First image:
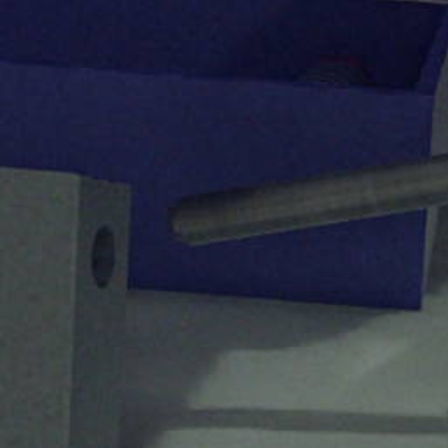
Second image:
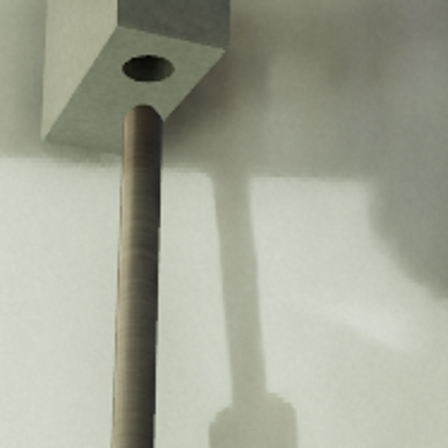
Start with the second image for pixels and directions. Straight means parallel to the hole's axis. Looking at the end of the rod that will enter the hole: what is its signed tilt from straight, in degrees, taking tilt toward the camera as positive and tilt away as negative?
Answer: -14.3°
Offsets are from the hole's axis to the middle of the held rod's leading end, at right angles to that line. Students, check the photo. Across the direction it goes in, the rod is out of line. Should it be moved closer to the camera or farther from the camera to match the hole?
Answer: Farther
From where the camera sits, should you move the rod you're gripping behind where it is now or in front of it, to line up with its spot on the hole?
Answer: Behind
